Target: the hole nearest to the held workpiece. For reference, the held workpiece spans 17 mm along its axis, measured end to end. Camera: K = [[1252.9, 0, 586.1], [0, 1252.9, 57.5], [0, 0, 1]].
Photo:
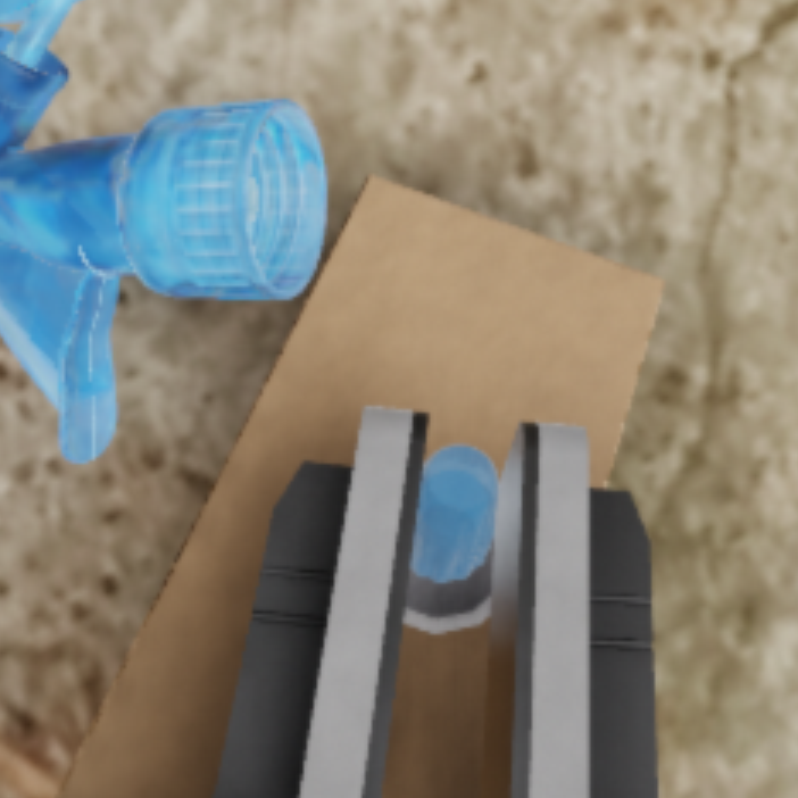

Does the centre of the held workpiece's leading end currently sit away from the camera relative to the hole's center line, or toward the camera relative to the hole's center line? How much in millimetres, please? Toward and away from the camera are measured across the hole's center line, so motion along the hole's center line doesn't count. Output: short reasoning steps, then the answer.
Leading end at x=444, y=536, hole at x=442, y=542
Gap along the axis ≈ 3.3 mm
Pushed straight in, it lands at x=441, y=544
Its miss has a component of 2.3 px toward the camera
Scale that way ≈ 8.49 px/mm
Offset = 2.3 / 8.49 = 0.3 mm
So: Toward, 0.3 mm
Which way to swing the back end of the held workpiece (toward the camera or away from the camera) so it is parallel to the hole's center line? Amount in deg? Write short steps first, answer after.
If it were straight, the held workpiece would be seen about 17° from end-on
It's seen about 22° from end-on
Its back end leans 22 - 17 = 5° away from the camera, so its leading end points toward the camera
So: Toward, 5 deg
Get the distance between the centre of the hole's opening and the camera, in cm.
16.4 cm
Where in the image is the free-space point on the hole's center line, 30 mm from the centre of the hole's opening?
x=467, y=454
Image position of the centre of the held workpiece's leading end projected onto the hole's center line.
x=445, y=534
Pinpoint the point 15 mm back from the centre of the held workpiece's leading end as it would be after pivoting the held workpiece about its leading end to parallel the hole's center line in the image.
x=455, y=494
